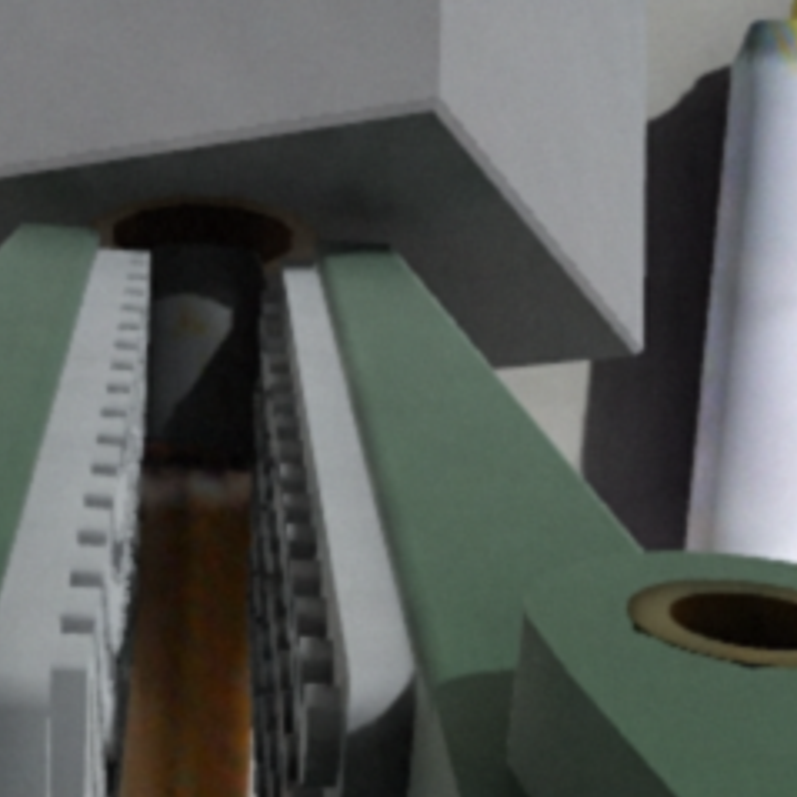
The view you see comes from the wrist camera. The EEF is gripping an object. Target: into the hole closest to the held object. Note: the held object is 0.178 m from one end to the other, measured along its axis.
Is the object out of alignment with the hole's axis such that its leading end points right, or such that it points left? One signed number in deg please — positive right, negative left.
0

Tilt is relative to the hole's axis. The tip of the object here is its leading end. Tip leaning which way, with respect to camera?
Toward the camera.

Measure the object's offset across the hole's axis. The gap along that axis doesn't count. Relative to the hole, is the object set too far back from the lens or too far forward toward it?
Too far forward toward the lens, 2 mm.

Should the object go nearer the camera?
No

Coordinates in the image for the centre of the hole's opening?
(203,238)

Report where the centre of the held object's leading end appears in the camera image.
(206,248)

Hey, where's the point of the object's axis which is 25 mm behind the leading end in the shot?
(188,663)

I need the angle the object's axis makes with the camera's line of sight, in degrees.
86 deg

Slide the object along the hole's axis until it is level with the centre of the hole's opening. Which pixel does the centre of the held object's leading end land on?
(206,227)

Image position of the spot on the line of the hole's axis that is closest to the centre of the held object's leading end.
(203,259)
